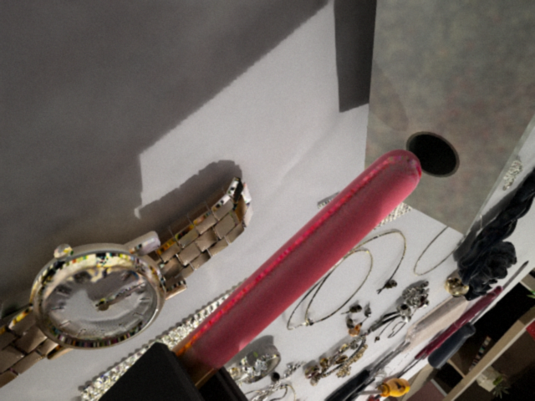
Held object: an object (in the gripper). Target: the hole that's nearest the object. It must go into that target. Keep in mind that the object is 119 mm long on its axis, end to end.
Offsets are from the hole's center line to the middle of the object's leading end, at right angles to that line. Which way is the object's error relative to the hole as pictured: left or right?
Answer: Left

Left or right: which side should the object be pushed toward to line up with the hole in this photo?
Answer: right

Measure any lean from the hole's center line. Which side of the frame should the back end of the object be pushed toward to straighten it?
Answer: Right

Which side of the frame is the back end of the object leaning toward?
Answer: Left

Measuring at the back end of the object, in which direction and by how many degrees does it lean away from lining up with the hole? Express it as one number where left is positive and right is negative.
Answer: +10°

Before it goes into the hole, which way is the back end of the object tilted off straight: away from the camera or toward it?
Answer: The back end is tilted 15° away from the camera.

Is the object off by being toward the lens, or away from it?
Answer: Toward the lens, 1 mm.

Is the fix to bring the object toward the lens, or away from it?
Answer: Away from the lens, 1 mm.
